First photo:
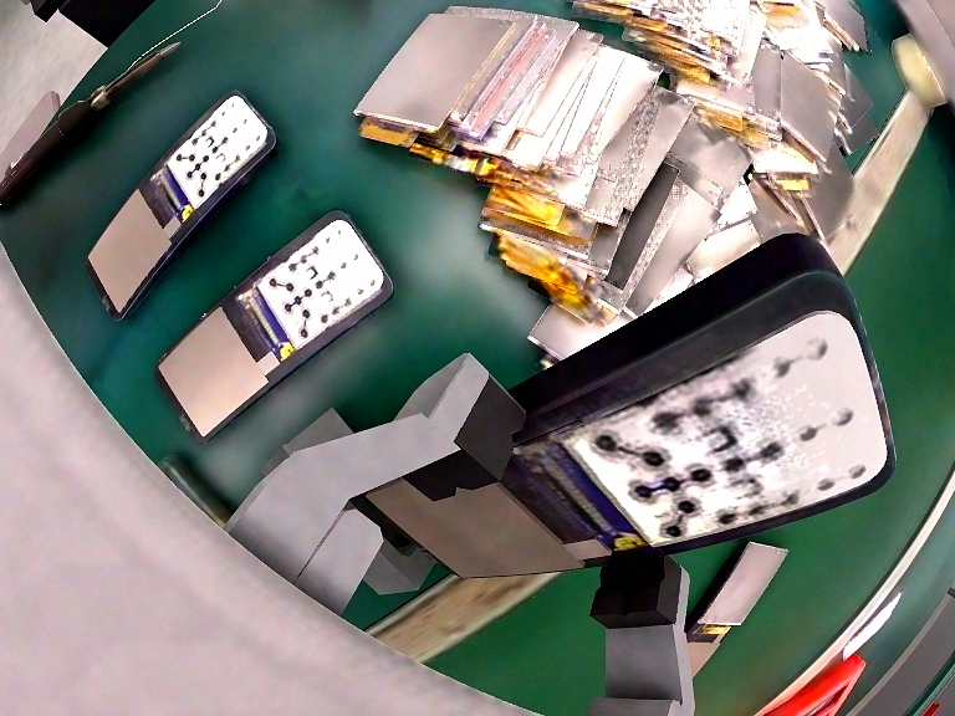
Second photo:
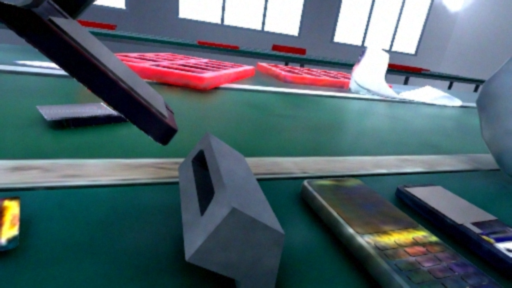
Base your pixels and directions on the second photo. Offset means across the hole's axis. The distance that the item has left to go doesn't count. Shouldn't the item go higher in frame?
No
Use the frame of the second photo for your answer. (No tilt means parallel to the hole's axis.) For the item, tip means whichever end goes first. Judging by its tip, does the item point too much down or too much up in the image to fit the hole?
down
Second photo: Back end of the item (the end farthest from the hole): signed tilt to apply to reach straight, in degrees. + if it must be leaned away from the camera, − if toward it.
3°
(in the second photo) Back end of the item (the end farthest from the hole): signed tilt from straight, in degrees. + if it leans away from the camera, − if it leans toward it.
-3°
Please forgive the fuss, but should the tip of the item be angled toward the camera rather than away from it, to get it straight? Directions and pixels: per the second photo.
Yes
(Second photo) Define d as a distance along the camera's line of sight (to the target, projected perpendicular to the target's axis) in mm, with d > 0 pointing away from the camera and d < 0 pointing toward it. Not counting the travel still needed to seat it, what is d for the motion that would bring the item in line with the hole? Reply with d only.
-4.1
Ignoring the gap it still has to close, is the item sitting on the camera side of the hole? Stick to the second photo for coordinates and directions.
No
